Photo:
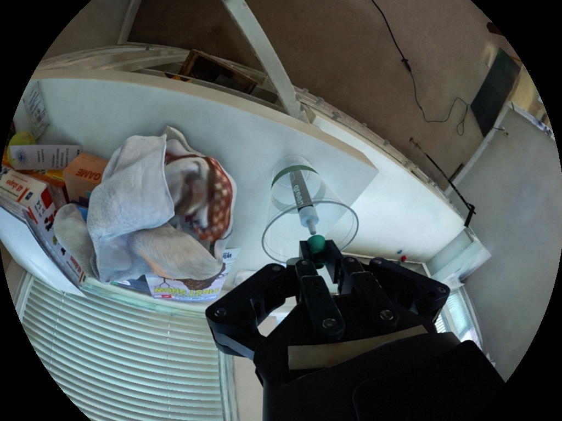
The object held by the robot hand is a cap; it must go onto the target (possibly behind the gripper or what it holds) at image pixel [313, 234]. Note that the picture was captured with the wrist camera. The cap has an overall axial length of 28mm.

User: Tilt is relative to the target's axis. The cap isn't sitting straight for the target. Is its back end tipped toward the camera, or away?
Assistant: Toward
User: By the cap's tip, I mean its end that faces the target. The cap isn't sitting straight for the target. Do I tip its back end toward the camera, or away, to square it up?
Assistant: Away
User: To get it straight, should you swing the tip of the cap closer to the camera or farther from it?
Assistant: closer
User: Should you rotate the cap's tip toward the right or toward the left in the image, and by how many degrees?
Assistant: Toward the left, 7°
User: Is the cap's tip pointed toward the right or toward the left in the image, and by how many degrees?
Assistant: Toward the right, 7°
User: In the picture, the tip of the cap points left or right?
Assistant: right
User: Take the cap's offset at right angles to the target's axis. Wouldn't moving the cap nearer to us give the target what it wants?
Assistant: Yes
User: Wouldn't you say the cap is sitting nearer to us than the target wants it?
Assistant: No
